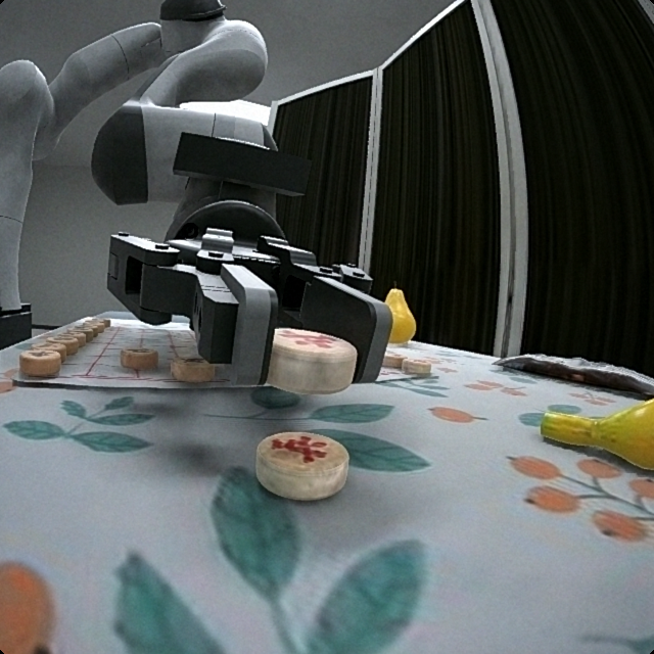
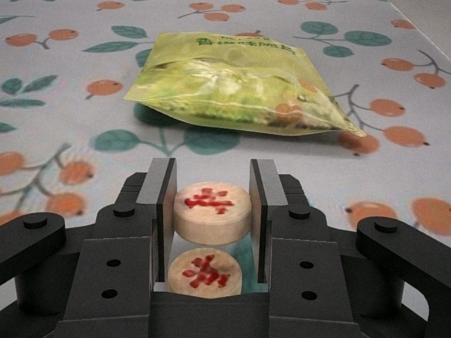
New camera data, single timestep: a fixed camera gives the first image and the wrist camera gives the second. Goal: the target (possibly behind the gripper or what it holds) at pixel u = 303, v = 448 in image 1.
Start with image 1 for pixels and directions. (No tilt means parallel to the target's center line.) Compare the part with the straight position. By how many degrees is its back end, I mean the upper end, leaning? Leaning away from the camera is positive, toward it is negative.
-7°
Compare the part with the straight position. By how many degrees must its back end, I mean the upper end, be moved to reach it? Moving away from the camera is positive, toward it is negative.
+7°
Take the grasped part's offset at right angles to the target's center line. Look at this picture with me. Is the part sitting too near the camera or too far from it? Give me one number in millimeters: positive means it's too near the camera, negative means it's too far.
+1.1 mm
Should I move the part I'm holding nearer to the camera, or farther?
I should move it farther.
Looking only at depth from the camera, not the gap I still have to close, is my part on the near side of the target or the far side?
It's on the near side.
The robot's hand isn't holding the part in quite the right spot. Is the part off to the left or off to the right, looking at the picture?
It's off to the left.
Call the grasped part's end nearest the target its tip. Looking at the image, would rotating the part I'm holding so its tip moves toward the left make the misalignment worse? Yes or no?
Yes
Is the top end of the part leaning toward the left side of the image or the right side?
Right side
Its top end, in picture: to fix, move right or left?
left
